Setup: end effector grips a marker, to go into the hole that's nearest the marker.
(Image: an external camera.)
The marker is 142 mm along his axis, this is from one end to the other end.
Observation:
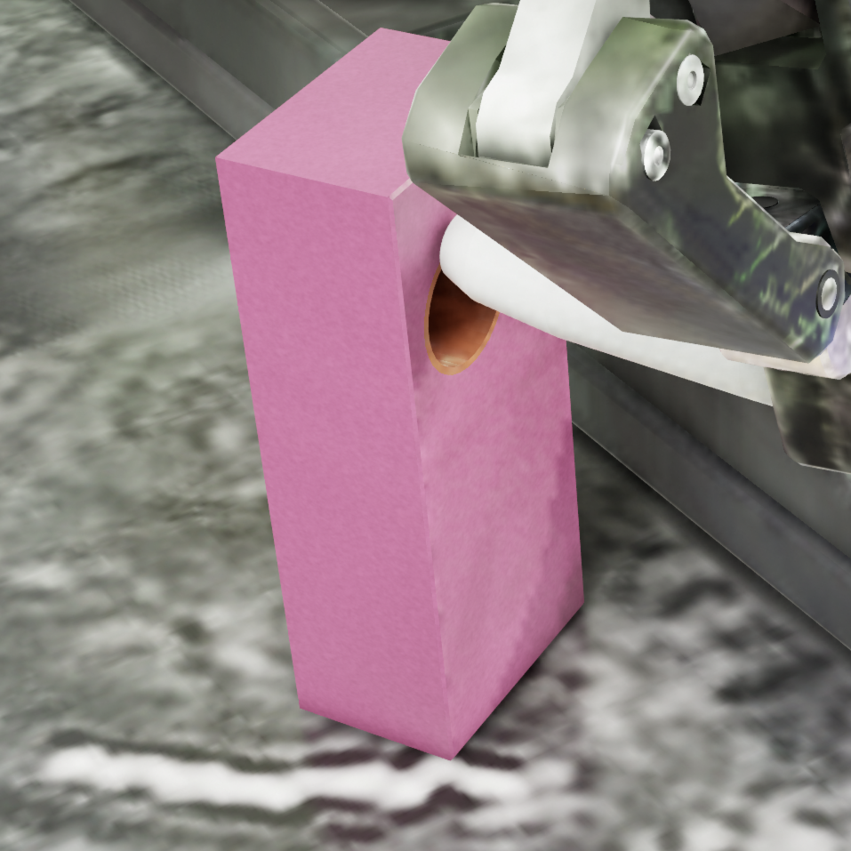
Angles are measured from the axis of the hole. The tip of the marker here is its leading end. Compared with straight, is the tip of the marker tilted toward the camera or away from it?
The tip is tilted 2° toward the camera.
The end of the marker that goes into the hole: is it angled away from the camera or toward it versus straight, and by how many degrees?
Toward the camera, 2°
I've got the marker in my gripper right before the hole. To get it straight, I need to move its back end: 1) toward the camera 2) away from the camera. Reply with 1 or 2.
1
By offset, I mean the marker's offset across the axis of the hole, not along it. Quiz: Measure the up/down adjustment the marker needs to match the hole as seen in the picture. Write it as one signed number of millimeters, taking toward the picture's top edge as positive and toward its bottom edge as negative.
-8.2 mm
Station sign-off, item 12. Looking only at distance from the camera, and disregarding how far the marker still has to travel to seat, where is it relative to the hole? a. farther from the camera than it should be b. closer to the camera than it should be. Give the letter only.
b
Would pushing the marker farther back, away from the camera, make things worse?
No
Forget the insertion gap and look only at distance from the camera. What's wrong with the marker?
Too close to the camera.
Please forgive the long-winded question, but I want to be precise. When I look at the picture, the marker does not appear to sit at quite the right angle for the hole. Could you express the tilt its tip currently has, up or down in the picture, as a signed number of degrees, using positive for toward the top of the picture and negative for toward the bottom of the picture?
+2°
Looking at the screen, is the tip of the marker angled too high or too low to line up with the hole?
Too high
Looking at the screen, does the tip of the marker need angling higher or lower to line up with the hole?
Lower
